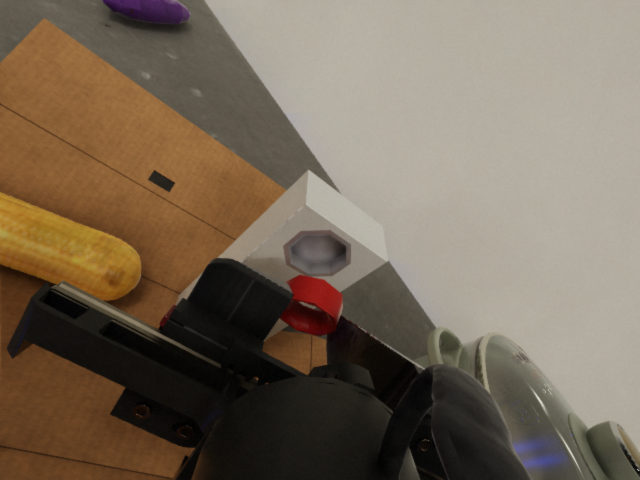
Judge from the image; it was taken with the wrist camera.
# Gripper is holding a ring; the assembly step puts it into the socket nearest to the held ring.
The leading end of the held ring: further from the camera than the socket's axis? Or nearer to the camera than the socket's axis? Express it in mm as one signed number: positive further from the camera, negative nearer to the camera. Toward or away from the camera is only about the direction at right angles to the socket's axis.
2.4
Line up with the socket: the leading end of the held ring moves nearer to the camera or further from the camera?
Nearer
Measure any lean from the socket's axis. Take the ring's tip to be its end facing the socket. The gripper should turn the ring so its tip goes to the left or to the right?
So the tip goes to the left.
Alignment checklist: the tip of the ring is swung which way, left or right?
right
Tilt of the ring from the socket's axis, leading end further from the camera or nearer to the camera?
Nearer
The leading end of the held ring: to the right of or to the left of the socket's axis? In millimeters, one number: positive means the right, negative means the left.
-1.1
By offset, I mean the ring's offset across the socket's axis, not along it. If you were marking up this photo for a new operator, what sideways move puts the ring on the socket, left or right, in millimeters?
Right, 1.1 mm
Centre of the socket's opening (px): (317, 254)
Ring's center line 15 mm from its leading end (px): (305, 318)
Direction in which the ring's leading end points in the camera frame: [0.29, -0.70, 0.65]
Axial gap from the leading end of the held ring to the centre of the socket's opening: 27.8 mm
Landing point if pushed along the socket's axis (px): (315, 257)
